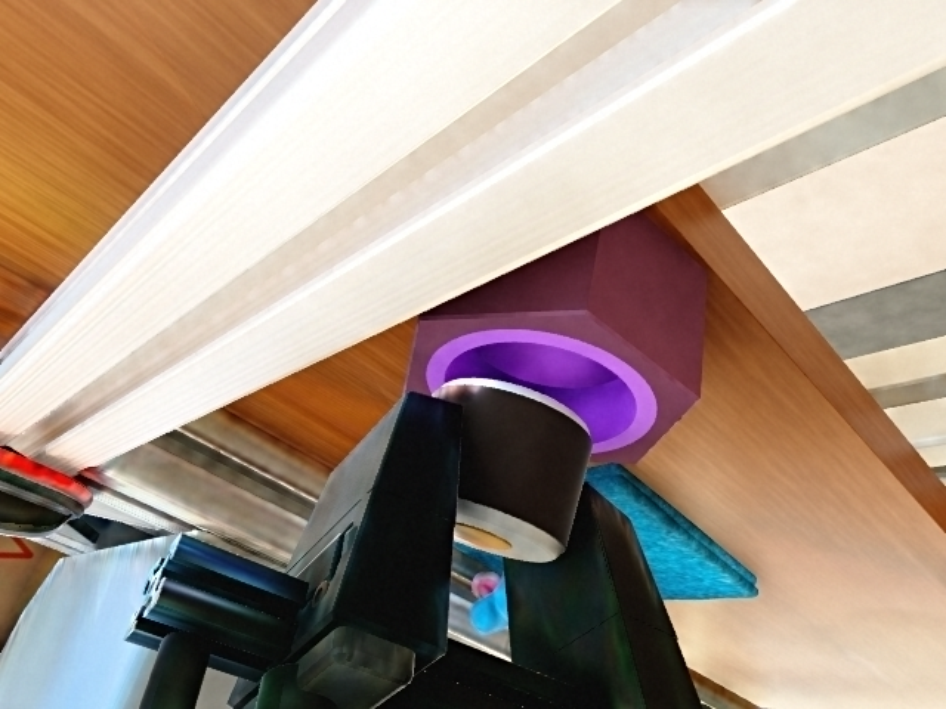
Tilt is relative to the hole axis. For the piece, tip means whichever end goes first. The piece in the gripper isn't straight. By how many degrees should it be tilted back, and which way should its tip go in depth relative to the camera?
8°, tip away from the camera

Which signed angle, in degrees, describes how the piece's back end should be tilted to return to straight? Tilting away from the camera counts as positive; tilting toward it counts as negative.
-8°

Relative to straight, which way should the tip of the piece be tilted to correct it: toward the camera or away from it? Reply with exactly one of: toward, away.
away

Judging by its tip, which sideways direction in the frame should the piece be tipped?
Left

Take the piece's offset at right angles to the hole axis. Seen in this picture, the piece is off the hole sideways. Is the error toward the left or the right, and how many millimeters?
Toward the left, 4 mm

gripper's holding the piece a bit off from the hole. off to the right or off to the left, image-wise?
to the left
